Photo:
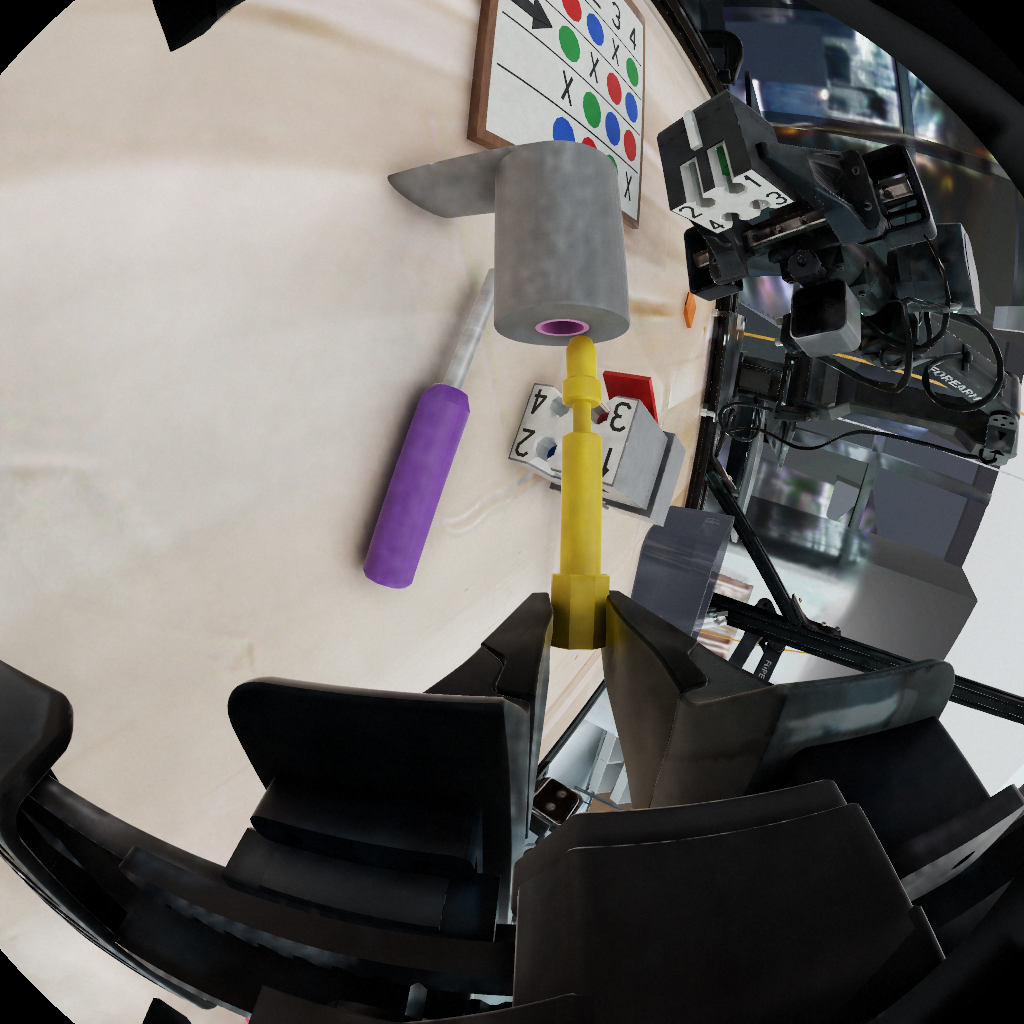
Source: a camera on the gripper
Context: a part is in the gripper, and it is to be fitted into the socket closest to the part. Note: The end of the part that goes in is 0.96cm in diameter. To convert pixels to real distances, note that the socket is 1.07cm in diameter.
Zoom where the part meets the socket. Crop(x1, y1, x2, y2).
crop(480, 280, 680, 480)
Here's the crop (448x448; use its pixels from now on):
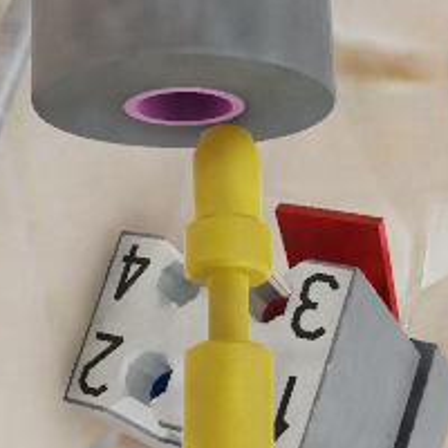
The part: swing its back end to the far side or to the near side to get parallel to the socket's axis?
far side
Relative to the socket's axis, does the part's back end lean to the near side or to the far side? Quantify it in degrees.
near side, 9°
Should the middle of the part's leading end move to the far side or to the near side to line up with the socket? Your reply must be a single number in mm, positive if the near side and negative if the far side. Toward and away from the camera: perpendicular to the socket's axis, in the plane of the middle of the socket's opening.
+3.3
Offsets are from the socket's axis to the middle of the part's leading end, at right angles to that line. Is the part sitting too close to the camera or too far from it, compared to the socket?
Too far
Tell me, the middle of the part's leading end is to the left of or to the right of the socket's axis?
right
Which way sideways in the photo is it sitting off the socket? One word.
right
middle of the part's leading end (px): (225, 133)
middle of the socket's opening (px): (184, 107)
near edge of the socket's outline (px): (182, 91)
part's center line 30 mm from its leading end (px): (228, 391)
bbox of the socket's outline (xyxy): [135, 91, 232, 121]
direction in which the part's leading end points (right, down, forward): [0.03, -1.00, 0.08]
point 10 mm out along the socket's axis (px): (186, 193)
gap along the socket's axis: 2.1 mm
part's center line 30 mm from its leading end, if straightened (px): (230, 396)
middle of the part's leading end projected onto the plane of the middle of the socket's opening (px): (225, 115)
